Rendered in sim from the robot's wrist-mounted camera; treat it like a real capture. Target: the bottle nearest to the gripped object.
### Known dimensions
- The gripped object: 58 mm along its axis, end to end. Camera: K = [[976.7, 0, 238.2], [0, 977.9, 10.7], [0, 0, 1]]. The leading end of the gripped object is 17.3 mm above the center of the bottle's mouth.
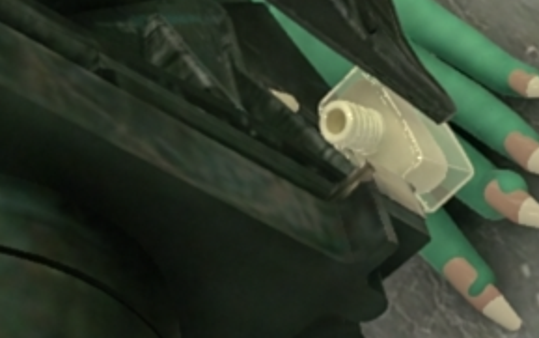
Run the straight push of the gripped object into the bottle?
Yes. It's lined up and straight, so guide it straight in.
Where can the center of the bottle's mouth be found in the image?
[335, 121]
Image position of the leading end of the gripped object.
[295, 106]
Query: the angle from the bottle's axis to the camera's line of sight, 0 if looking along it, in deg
37.5
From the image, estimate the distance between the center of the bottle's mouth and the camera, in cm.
25.5 cm
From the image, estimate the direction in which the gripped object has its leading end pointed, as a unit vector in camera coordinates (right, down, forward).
[0.67, 0.30, 0.68]
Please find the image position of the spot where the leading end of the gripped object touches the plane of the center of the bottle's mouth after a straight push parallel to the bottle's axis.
[335, 121]
